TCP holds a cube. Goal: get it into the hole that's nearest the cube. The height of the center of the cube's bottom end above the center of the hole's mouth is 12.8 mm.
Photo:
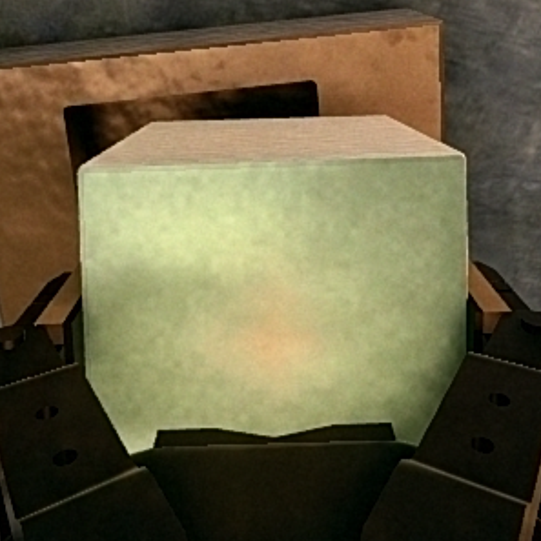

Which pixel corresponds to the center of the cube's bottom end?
[271, 238]

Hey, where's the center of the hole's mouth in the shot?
[205, 212]

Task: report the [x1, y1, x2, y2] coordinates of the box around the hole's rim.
[59, 79, 333, 335]

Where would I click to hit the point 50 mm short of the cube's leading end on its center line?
[272, 303]

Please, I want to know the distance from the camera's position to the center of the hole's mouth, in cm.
19.7 cm

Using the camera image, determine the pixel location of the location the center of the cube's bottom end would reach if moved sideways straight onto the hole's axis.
[204, 230]

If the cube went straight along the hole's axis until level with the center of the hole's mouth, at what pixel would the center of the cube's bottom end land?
[267, 219]

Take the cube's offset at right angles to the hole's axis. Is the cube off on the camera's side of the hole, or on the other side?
the other side

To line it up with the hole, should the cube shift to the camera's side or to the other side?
the camera's side

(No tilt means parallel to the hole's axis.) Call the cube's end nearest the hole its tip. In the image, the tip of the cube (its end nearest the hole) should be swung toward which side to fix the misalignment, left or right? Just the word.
left

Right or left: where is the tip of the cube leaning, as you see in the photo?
right

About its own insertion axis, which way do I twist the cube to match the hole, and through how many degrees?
Counterclockwise, through 4 degrees.

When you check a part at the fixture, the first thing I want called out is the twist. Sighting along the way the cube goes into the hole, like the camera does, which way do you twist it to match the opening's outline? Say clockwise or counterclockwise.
counterclockwise

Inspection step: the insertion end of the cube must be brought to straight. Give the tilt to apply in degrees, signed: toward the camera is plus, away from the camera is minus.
11°

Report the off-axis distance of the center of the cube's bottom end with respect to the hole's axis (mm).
20.0 mm

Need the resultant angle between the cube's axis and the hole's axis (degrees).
12 degrees
